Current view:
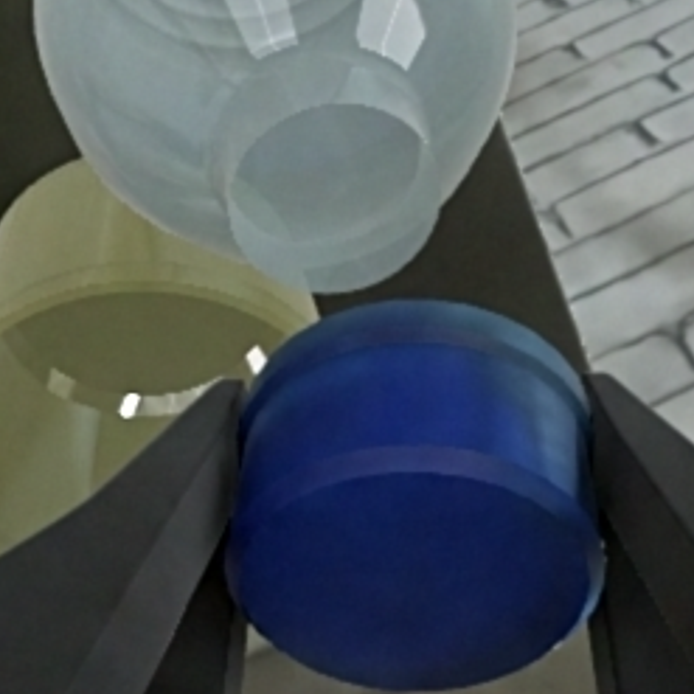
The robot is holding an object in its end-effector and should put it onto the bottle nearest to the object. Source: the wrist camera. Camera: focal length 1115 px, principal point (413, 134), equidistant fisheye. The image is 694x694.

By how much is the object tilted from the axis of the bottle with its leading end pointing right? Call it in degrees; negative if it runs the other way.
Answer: 13

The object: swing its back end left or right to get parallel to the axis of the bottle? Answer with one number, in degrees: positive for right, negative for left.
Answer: 13

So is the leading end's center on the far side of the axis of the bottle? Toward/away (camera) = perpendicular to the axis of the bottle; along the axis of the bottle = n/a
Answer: yes

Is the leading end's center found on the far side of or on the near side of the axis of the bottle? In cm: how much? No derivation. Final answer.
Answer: far side, 1.0 cm
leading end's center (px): (416, 442)
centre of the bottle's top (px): (336, 202)
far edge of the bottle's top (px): (364, 288)
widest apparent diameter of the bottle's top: 216 px
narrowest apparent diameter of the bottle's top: 184 px
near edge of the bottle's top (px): (306, 107)
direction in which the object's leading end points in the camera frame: [0.01, -0.45, 0.89]
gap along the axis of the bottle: 3.3 cm
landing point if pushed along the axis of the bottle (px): (359, 268)
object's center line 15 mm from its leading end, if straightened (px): (451, 548)
